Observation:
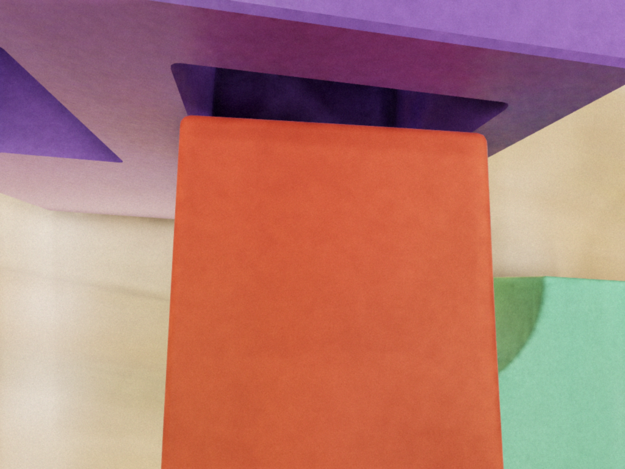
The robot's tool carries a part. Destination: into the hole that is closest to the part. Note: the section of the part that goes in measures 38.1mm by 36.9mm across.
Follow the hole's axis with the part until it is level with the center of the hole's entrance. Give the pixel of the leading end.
(319, 146)
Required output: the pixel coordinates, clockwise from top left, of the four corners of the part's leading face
(175, 107), (490, 129), (390, 200), (215, 192)
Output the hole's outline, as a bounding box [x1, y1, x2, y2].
[164, 60, 514, 186]
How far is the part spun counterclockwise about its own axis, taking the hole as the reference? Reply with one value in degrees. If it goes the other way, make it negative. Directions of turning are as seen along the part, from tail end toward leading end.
2
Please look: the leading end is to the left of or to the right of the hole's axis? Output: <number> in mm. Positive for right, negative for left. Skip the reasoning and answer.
0
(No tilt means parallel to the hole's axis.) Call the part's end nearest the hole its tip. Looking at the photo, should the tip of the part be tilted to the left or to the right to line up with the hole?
To the right.
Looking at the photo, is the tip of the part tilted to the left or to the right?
To the left.
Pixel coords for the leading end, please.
(317, 169)
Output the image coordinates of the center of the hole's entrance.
(319, 145)
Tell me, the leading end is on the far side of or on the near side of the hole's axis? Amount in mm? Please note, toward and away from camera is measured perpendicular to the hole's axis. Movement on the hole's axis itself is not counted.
0 mm
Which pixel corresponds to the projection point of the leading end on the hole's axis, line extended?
(318, 168)
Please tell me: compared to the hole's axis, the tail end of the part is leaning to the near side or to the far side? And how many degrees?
near side, 1°
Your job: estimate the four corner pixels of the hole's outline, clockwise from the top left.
(164, 60), (514, 103), (393, 186), (208, 170)
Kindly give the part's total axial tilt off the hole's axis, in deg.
2°
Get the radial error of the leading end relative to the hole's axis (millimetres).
0 mm
